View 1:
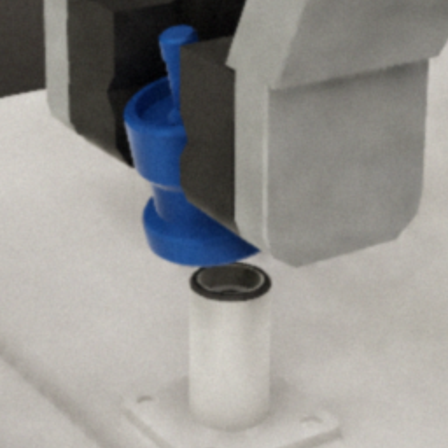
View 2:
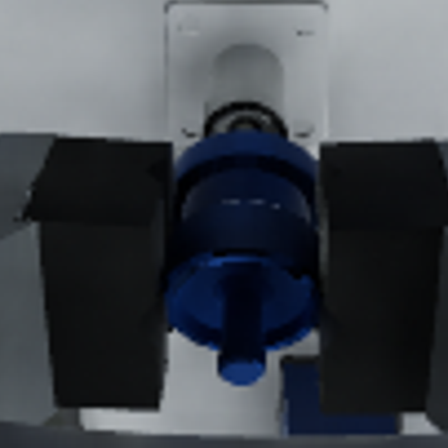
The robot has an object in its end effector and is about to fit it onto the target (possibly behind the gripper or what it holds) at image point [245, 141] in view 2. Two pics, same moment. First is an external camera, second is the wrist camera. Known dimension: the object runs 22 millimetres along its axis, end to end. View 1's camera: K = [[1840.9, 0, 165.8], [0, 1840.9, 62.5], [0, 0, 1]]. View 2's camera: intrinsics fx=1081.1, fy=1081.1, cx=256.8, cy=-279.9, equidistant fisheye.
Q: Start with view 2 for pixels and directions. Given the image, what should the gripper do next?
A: Tilt the object's back end 12° toward the camera, pivoting on its leading end. Shift the object 0.2 cm toward the camera. Then slide it straight on.
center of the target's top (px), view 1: x=230, y=278
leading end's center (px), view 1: x=218, y=230
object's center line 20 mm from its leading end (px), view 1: x=181, y=53
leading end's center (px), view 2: x=246, y=186
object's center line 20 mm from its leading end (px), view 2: x=240, y=351
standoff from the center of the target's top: 0.6 cm
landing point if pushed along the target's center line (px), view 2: x=247, y=156
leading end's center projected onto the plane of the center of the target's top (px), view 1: x=218, y=282

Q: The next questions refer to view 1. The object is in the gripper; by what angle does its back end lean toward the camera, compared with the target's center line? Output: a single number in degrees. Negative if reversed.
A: 6

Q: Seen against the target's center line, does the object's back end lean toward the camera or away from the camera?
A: toward
